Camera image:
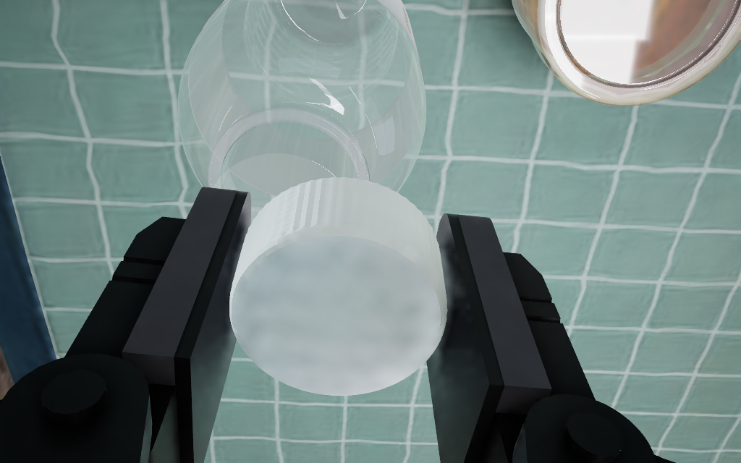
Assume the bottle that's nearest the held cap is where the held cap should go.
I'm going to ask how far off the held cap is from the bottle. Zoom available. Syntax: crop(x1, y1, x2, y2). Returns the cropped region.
crop(130, 23, 570, 463)
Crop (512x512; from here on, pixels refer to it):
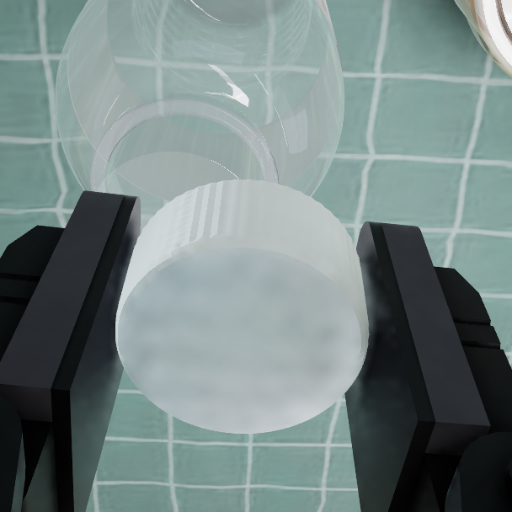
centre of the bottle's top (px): [176, 230]
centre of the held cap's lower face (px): [246, 280]
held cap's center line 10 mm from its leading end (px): [243, 327]
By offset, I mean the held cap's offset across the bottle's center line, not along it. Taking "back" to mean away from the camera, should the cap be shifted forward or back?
back
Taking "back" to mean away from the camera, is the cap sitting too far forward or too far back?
too far forward
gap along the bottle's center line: 14.3 mm
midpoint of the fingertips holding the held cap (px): [243, 294]
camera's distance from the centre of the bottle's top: 10.9 cm
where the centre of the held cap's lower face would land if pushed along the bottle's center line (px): [248, 225]
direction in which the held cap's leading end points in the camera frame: [0.00, -0.53, 0.85]
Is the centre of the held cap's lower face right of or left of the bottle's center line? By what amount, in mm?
right, 10.6 mm
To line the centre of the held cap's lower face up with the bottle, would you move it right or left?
left
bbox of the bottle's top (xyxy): [87, 151, 263, 300]
